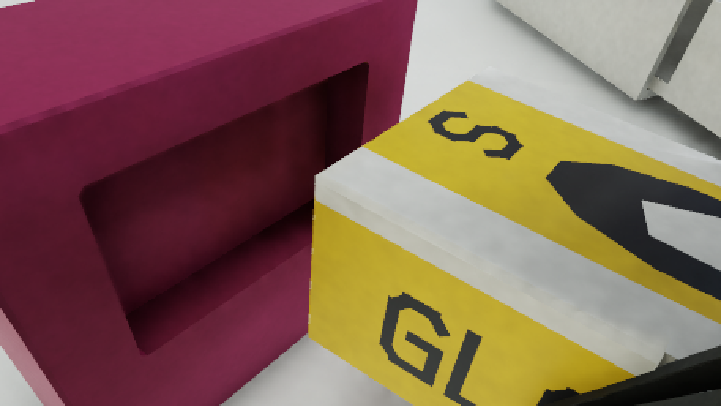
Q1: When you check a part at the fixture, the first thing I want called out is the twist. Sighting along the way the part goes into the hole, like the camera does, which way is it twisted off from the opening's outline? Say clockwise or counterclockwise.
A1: clockwise

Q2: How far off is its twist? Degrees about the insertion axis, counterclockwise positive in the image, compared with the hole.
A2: -3

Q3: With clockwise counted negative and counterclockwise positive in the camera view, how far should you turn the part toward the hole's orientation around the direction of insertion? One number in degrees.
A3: +3°

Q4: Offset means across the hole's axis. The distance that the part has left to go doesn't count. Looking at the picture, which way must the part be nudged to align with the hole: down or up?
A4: Down

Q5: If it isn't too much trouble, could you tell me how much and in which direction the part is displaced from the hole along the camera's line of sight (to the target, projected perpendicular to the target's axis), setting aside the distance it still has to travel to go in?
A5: 13.4 mm away from the camera

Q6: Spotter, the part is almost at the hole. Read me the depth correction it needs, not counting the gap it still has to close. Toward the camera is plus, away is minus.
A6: +13.4 mm

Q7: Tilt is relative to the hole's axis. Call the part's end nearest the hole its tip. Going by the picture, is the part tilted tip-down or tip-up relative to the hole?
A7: tip-down

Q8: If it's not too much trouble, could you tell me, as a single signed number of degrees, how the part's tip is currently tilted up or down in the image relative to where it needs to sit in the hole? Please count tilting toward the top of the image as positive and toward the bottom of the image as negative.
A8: -4°

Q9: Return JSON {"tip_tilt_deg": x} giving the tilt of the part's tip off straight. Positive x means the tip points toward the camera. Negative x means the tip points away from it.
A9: {"tip_tilt_deg": 2}
